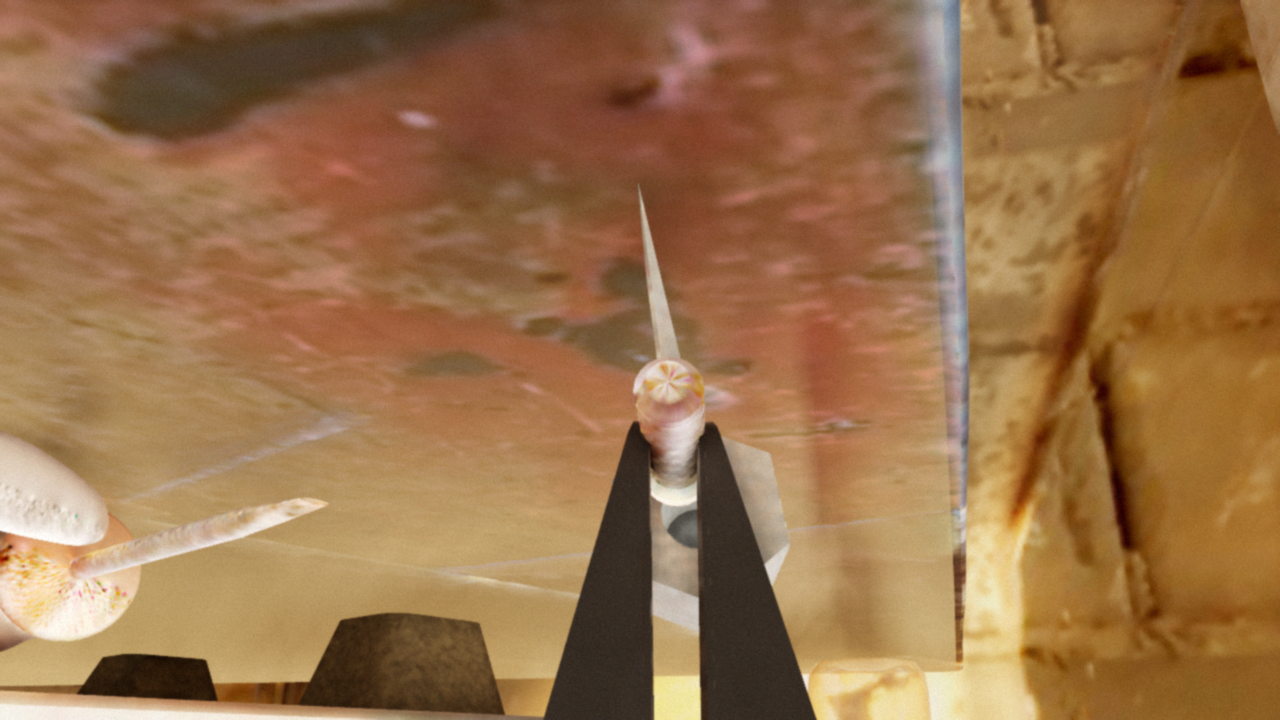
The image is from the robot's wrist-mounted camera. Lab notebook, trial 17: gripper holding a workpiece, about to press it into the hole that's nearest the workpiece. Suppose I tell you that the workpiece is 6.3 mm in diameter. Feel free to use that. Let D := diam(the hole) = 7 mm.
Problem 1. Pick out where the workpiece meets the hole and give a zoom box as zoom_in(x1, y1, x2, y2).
zoom_in(580, 360, 820, 600)
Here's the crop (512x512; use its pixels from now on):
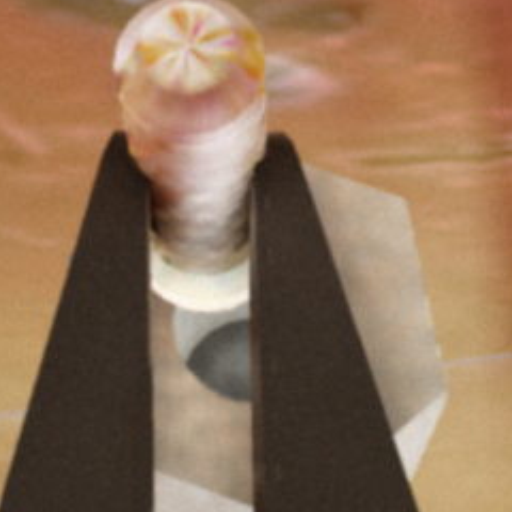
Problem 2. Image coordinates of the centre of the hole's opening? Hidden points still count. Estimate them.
(254, 321)
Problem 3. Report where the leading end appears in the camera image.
(208, 246)
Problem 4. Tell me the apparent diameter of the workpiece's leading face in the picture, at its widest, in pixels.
149 px
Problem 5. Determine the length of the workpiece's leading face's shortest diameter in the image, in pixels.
143 px
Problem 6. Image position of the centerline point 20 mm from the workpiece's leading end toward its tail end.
(191, 84)
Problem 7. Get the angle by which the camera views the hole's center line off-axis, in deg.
13.5°
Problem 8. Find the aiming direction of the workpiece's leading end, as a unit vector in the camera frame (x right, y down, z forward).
[0.06, 0.38, 0.92]
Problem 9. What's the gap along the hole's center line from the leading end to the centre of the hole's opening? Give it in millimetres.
Can't tell exactly from nearly end-on: probably 0 to 10 mm. A side view would settle it.
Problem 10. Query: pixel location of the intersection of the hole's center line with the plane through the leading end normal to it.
(255, 309)
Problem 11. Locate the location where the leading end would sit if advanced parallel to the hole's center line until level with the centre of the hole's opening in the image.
(208, 259)
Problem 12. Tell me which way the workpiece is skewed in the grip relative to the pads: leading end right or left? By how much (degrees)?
right, 2.1°
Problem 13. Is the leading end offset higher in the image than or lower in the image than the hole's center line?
higher
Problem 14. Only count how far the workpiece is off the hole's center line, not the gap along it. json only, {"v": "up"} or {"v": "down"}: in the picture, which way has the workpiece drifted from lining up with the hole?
{"v": "up"}
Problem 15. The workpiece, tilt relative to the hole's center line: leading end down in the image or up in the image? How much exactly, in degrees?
down, 0.7°
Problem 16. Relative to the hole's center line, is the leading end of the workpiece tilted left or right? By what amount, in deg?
right, 0.9°
